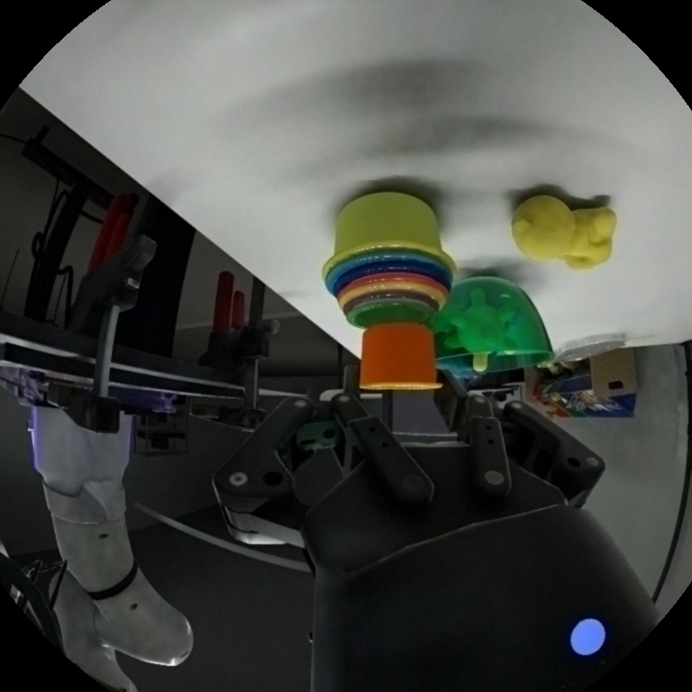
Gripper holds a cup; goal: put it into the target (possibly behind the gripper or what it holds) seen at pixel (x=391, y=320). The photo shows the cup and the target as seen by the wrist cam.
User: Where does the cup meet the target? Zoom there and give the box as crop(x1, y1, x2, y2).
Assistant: crop(320, 280, 470, 430)
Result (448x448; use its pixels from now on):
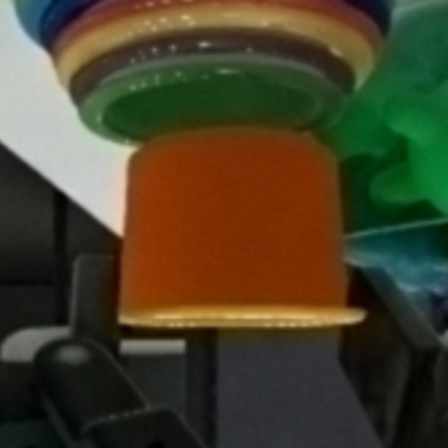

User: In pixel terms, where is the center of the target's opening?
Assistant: (212, 120)

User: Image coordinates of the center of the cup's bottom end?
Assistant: (232, 150)

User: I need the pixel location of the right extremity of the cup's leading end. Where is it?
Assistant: (331, 149)

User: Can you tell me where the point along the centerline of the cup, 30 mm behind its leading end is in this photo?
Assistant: (233, 302)

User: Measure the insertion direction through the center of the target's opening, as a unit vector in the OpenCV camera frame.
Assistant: [0.01, -0.98, 0.21]

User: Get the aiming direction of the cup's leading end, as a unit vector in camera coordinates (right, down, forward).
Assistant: [0.02, -0.98, 0.18]

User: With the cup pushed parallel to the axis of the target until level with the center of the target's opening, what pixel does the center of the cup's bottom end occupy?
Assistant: (230, 116)

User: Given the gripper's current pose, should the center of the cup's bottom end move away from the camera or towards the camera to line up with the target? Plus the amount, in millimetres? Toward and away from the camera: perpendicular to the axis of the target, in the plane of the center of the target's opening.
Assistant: away, 2 mm

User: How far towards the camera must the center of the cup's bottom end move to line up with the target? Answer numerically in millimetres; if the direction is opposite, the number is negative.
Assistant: -2

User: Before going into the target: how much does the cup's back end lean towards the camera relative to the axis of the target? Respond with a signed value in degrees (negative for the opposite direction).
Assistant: -2

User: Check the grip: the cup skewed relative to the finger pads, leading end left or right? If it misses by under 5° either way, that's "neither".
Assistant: neither
